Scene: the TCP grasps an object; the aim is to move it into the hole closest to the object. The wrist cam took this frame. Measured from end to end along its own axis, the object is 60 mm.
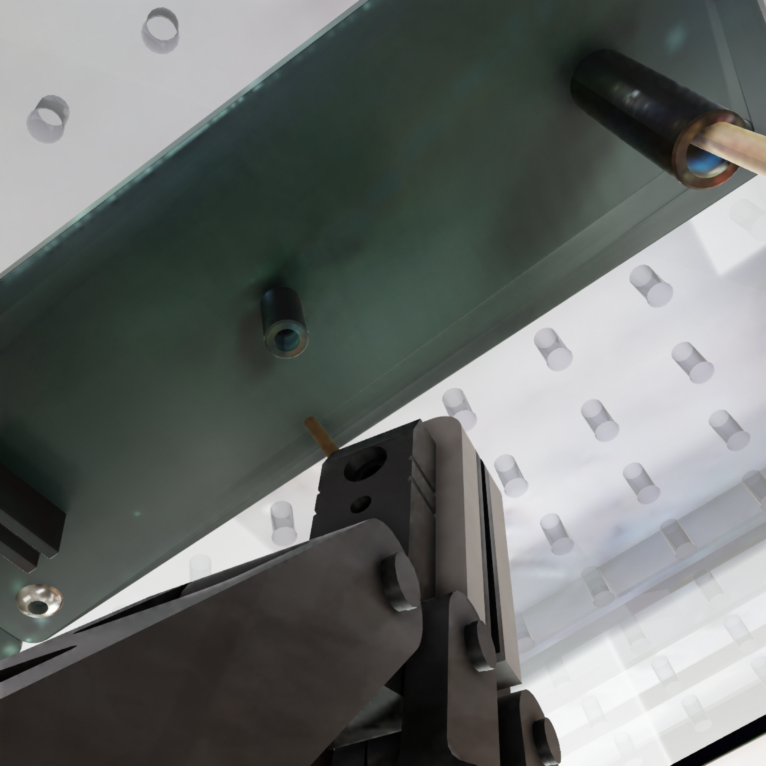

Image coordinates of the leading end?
(310, 422)

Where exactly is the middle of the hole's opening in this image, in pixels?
(286, 340)

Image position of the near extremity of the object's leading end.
(309, 416)

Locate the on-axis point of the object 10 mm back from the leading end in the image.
(327, 444)

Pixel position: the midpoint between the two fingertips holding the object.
(414, 499)

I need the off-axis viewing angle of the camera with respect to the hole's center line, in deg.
29

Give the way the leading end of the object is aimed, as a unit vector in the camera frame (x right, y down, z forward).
[-0.36, -0.35, 0.86]

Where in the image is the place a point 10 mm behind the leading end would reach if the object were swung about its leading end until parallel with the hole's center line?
(316, 454)

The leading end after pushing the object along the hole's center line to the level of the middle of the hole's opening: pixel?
(307, 408)

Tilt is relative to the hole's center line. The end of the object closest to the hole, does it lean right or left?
It leans left.

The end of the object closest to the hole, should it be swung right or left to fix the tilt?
It should be swung right.

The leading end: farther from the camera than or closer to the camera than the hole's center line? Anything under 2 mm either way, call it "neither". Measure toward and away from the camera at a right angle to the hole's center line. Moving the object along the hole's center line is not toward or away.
Farther

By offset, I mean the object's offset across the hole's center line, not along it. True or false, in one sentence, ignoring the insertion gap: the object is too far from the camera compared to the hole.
True, it is too far from the camera.

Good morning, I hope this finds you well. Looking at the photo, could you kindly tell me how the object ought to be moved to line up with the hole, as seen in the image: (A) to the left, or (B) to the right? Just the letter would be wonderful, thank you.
A

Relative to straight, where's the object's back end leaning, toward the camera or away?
It's leaning toward the camera.

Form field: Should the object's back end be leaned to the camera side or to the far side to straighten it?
The back end should be leaned 8° to the far side.
